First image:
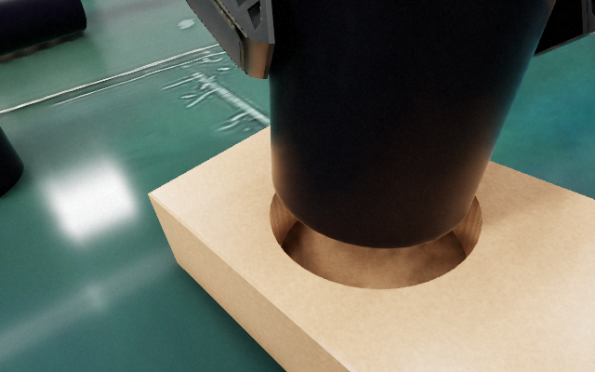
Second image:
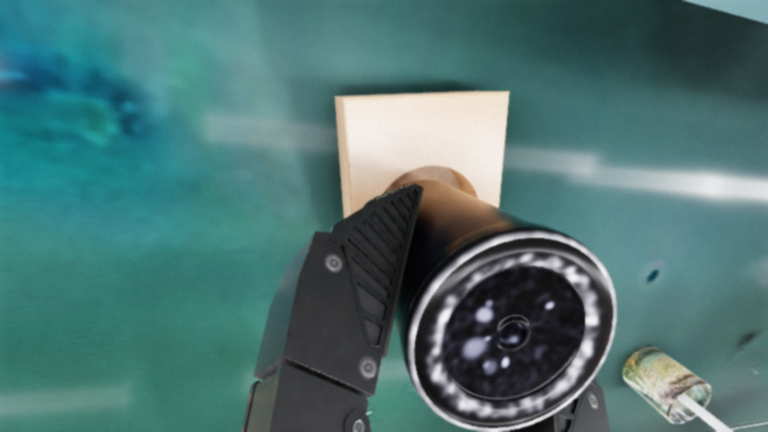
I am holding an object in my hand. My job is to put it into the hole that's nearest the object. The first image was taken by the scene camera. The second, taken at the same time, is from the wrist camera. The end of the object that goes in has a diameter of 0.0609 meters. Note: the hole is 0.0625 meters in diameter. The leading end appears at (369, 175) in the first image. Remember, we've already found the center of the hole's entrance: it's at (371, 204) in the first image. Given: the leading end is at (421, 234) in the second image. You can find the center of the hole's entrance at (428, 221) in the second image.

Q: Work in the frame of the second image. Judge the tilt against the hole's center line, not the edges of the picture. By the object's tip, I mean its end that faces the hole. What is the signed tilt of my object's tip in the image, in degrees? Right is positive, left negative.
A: 4°
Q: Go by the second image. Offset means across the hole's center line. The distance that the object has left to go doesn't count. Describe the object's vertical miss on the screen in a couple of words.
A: Too far down
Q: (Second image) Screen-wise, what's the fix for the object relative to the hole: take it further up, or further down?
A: Take it further up on the screen.
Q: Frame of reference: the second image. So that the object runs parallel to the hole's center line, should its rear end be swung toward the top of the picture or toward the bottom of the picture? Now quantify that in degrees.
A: 6 deg down
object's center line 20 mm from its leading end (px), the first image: (379, 119)
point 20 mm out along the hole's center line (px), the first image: (372, 149)
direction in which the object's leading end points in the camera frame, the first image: [-0.02, 0.76, 0.65]
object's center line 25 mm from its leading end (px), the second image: (435, 250)
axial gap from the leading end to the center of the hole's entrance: 5.1 mm
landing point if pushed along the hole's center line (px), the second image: (418, 231)
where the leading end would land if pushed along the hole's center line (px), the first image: (368, 187)
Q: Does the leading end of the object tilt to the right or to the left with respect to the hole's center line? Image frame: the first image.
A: left
